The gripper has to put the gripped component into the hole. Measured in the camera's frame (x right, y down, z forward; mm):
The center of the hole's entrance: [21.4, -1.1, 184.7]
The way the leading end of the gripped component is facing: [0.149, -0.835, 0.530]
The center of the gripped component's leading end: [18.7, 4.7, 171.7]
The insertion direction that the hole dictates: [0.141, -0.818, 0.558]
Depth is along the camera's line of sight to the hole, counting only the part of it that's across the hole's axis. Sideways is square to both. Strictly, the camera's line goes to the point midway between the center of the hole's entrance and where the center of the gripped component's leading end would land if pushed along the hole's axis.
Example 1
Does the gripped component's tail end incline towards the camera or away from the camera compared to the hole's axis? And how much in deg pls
1.8° away
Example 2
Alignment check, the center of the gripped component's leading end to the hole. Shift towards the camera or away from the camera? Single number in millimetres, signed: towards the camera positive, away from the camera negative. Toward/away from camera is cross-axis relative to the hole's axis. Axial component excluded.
-7.5
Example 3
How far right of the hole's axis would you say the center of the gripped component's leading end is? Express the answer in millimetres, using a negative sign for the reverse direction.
-0.7
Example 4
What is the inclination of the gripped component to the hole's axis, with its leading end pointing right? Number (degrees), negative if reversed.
0.5
